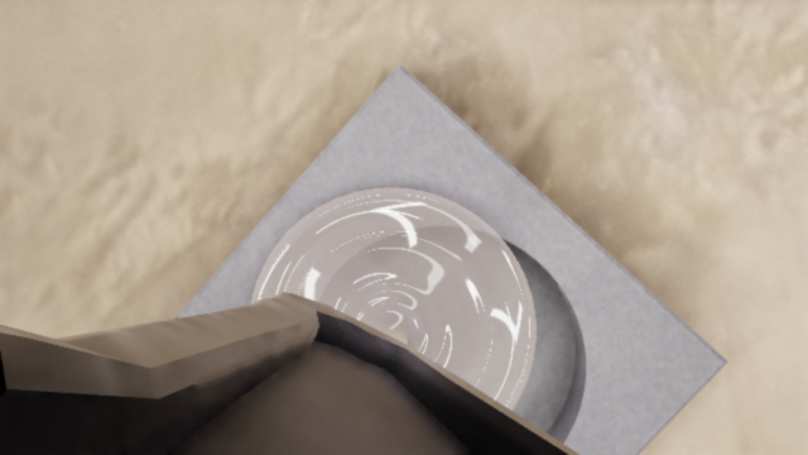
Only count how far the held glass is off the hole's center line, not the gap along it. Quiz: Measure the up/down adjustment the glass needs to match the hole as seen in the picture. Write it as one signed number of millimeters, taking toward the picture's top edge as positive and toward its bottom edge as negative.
-10.3 mm
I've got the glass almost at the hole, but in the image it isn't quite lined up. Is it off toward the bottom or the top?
top
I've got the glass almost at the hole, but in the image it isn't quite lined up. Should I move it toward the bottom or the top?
bottom
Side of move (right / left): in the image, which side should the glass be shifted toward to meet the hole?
Right
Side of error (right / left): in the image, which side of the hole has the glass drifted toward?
Left
